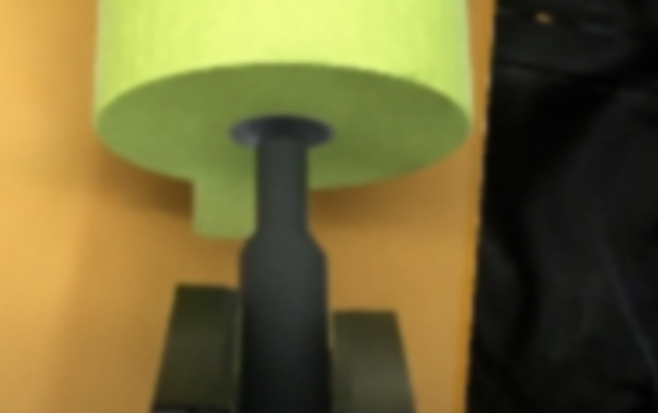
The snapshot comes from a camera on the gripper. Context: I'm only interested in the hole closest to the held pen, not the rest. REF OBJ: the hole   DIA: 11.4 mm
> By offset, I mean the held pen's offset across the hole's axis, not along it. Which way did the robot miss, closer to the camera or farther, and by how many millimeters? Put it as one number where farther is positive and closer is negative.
-2.0 mm
